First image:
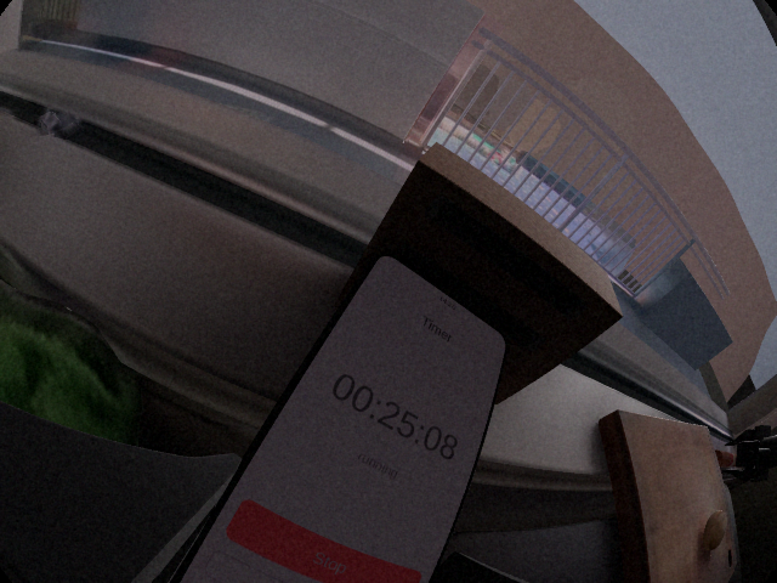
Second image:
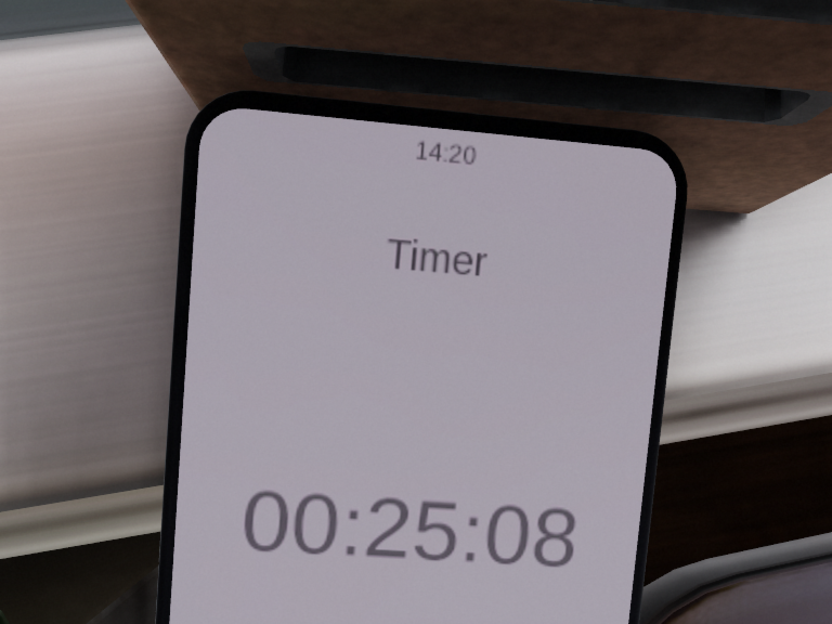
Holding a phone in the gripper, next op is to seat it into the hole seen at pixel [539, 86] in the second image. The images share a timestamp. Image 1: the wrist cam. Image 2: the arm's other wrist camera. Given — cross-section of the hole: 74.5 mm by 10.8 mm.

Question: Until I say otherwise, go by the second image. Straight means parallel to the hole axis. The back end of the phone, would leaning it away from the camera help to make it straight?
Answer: No

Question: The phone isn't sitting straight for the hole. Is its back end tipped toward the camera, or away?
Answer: Away

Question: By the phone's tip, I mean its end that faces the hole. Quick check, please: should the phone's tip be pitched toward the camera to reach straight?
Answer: No

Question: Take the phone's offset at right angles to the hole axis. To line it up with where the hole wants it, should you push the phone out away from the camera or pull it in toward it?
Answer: Pull in

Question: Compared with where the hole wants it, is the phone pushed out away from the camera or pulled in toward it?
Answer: Pushed out

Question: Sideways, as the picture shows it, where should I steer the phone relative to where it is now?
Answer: Further right

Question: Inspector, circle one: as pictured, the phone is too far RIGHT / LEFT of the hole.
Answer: Left

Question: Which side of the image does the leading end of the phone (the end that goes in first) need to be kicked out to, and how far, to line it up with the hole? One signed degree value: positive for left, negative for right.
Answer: 1.7°

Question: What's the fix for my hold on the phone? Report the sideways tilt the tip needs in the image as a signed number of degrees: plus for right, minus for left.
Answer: -1.7°

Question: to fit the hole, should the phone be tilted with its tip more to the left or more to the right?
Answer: left
